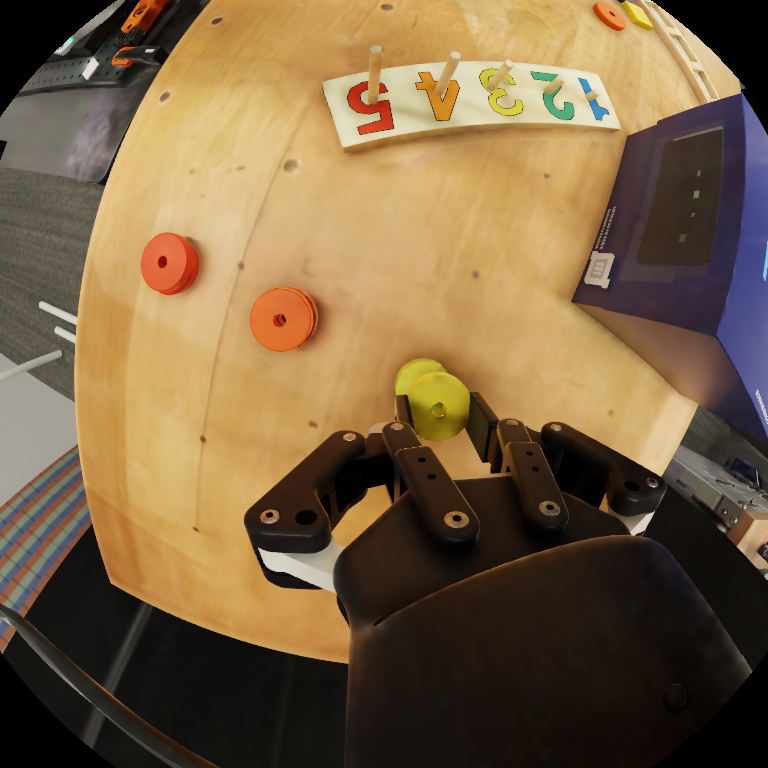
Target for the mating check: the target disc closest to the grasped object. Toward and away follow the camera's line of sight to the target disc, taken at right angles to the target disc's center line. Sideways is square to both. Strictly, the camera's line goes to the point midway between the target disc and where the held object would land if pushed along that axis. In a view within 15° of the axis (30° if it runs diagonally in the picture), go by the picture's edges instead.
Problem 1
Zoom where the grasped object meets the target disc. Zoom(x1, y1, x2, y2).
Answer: zoom(350, 320, 480, 450)
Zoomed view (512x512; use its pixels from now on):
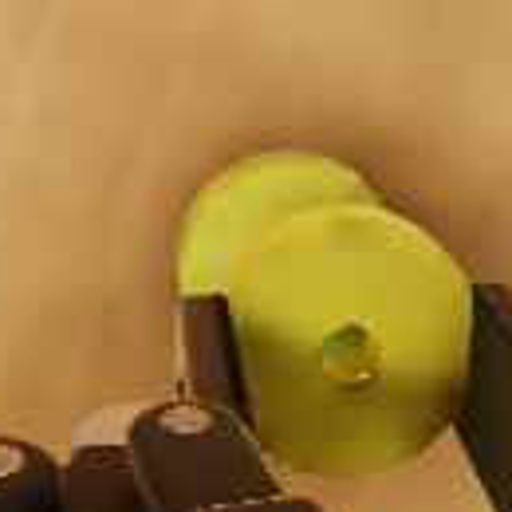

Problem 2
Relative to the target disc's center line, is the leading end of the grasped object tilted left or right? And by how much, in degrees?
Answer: 0°

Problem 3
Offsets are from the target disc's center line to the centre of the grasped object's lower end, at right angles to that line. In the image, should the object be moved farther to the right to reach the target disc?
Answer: No

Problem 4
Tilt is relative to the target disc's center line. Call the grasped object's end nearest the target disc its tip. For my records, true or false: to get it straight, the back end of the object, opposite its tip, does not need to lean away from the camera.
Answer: False

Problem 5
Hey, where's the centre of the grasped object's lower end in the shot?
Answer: (338, 332)

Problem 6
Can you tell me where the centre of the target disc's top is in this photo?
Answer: (293, 273)

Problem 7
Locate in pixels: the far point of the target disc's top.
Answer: (344, 362)

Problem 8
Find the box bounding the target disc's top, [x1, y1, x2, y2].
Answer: [182, 164, 402, 377]

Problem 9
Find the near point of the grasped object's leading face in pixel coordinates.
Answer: (275, 221)

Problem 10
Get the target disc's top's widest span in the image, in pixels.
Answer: 226

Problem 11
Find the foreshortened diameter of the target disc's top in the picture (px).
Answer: 209

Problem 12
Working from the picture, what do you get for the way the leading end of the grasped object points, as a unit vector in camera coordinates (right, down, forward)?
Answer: [-0.01, -0.24, 0.97]

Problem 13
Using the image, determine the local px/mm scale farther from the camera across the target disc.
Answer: 5.9

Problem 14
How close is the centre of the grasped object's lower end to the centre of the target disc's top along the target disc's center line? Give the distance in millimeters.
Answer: 26.4 mm

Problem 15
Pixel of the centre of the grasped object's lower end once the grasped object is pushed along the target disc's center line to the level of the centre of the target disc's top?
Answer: (303, 270)

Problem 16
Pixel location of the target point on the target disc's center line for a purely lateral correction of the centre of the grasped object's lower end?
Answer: (328, 336)

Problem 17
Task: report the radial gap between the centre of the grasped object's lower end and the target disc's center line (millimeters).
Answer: 1.5
